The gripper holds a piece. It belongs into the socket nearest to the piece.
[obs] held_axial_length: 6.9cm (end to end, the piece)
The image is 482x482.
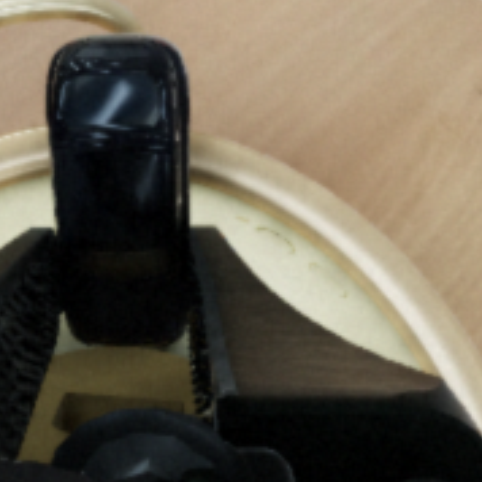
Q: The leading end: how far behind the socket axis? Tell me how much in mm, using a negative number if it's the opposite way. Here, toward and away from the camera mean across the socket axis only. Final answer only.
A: -0.2
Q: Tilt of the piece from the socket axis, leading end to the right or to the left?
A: Right
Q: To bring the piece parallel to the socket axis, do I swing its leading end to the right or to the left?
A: Left
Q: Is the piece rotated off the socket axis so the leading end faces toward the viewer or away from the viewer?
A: Away
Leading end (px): (130, 340)
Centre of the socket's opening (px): (120, 416)
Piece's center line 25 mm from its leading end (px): (126, 239)
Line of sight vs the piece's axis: 52°
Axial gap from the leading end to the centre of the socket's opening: 17.8 mm
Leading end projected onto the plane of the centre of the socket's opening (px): (124, 417)
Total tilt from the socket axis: 13°
